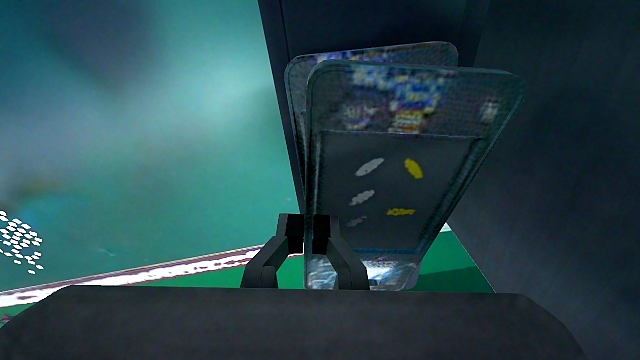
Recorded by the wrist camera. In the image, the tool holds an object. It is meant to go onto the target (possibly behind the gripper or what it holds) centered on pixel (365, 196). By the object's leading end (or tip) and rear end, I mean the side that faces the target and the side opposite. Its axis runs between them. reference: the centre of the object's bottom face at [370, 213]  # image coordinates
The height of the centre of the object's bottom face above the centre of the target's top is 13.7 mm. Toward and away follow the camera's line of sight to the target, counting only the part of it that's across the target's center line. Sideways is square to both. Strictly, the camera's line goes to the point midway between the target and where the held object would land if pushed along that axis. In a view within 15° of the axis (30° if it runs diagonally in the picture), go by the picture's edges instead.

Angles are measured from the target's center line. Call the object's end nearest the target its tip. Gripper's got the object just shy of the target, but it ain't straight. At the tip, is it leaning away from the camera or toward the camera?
Toward
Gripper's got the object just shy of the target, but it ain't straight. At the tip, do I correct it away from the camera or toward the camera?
Away
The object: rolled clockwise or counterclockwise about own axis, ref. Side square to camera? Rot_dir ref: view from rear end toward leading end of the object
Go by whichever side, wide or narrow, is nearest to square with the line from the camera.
Clockwise
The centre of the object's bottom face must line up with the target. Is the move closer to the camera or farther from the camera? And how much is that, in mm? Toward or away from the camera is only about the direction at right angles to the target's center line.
Closer, 4.0 mm
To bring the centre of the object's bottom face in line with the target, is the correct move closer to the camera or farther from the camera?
Closer
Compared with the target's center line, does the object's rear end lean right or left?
Left
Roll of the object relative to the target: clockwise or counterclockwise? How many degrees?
Clockwise, 8 degrees
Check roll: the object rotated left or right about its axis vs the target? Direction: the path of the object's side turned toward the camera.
Right
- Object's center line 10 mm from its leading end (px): [374, 225]
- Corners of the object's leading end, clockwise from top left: [307, 56], [519, 69], [397, 280], [303, 278]
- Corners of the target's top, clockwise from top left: [279, 57], [465, 38], [410, 268], [316, 275]
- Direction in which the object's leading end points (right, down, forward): [-0.01, -0.63, 0.78]
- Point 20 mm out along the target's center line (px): [372, 216]
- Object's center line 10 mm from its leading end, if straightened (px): [374, 224]
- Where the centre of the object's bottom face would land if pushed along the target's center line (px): [366, 200]
